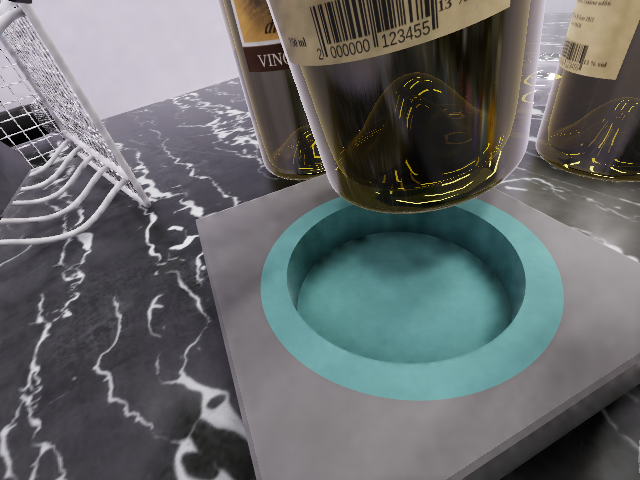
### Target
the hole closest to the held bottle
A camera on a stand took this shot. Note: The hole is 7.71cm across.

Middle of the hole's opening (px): (396, 259)
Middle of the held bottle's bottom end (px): (418, 157)
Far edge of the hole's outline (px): (399, 197)
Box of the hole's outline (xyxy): [287, 197, 525, 363]
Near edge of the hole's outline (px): (390, 362)
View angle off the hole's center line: 46 degrees
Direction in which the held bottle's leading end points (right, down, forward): [0.31, 0.69, 0.66]
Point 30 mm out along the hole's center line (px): (395, 183)
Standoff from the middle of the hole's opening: 14.5 mm
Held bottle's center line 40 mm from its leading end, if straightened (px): (422, 48)
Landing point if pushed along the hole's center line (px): (416, 187)

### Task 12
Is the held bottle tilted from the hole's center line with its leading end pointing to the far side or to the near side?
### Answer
Far side

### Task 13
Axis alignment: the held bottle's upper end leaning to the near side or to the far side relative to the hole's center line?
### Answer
Near side

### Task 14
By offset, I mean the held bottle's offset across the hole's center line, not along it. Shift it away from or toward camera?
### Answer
Toward

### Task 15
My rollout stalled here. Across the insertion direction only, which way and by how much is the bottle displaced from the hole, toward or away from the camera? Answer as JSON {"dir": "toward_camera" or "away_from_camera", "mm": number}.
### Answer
{"dir": "away_from_camera", "mm": 46.2}

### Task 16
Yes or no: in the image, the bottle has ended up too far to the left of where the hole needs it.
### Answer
No

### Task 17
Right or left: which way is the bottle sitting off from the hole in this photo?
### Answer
right

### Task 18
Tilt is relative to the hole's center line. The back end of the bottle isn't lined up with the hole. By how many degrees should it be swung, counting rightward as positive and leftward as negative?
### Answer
+8°

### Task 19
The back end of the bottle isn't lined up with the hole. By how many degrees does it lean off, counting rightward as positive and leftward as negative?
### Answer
-8°
